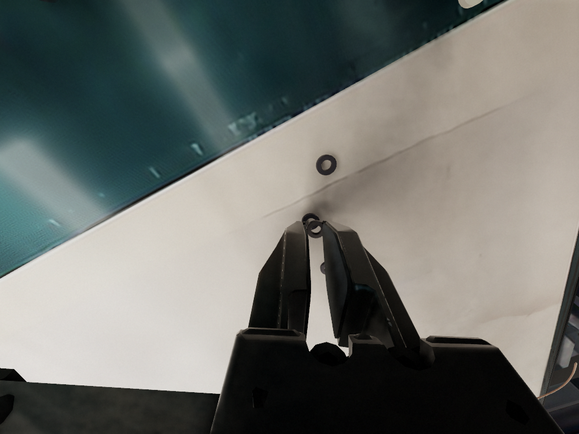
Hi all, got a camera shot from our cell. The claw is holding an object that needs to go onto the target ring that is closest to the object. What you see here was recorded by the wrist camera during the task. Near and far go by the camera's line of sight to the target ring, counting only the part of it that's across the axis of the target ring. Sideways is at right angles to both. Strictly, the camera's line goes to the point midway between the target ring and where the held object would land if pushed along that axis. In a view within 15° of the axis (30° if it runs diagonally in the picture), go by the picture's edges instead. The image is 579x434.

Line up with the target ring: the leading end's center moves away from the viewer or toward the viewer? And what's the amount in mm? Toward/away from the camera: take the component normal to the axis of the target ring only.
2 mm toward

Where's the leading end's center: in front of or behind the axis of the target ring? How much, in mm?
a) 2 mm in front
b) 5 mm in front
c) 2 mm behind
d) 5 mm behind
c

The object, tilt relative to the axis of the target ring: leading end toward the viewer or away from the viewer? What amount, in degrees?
8.7° away
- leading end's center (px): (315, 228)
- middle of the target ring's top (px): (310, 222)
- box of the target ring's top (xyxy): [301, 214, 319, 230]
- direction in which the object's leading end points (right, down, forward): [0.04, -0.37, 0.93]
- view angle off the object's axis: 24.9°
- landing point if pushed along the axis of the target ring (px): (314, 224)
